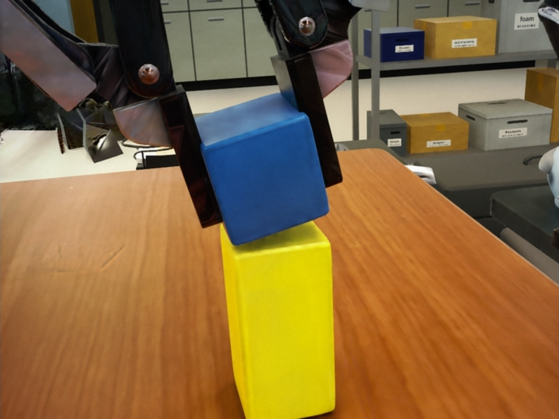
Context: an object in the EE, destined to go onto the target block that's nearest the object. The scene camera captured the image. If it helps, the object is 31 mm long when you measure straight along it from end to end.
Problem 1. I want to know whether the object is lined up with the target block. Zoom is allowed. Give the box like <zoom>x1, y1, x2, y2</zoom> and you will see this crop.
<zoom>150, 80, 400, 330</zoom>
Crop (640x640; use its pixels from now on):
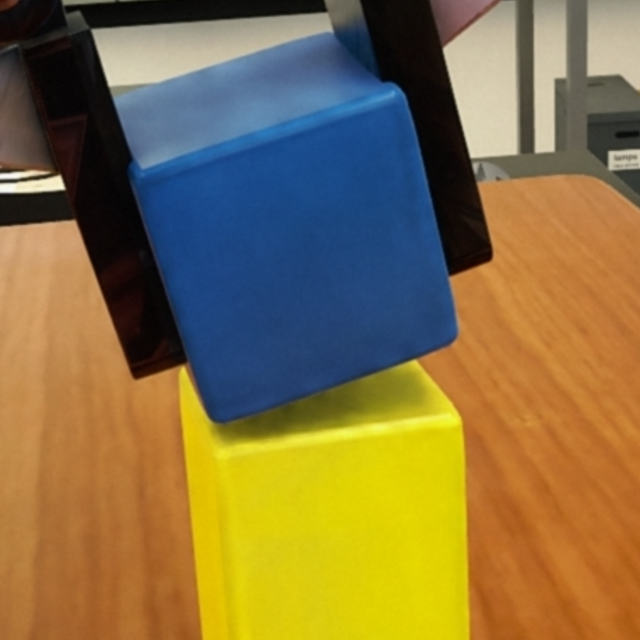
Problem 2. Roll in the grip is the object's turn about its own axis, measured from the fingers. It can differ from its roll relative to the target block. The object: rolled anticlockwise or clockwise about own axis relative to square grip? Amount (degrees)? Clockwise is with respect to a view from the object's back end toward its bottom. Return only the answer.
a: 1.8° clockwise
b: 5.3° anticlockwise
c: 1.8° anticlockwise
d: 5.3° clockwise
c
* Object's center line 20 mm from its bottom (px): (266, 183)
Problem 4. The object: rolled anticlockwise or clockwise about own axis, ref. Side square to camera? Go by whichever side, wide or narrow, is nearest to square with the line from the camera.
Anticlockwise
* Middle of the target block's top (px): (313, 384)
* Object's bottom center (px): (309, 337)
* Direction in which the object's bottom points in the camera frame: [0.23, 0.87, 0.44]
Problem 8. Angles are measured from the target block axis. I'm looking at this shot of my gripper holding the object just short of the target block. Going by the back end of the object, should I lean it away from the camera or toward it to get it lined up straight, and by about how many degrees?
Away from the camera, 6.3°
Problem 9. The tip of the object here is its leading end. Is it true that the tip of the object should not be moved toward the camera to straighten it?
No
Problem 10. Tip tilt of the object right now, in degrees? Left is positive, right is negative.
-10.7°
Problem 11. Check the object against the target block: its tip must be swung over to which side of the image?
Left
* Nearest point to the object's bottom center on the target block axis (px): (310, 335)
